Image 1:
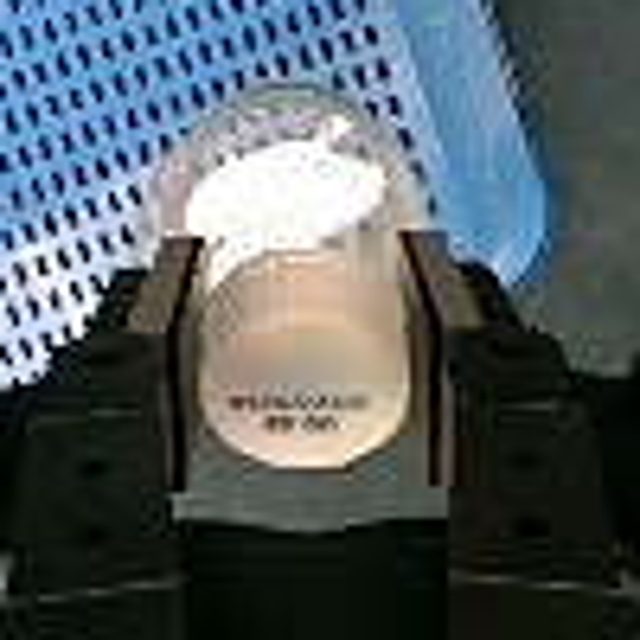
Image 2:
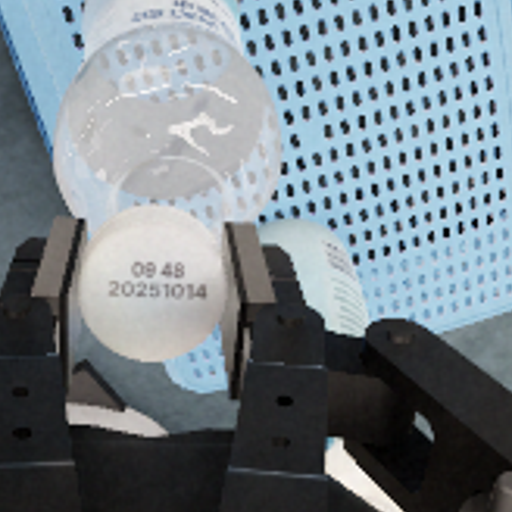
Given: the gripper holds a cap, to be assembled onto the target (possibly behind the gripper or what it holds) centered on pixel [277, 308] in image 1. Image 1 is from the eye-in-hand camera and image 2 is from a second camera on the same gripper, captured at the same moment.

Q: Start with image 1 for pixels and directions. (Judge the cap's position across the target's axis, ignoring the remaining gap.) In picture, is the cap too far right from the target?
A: Yes

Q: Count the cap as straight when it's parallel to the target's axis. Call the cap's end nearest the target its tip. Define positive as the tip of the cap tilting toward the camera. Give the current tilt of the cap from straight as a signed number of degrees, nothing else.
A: 24

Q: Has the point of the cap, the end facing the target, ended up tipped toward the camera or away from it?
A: Toward the camera
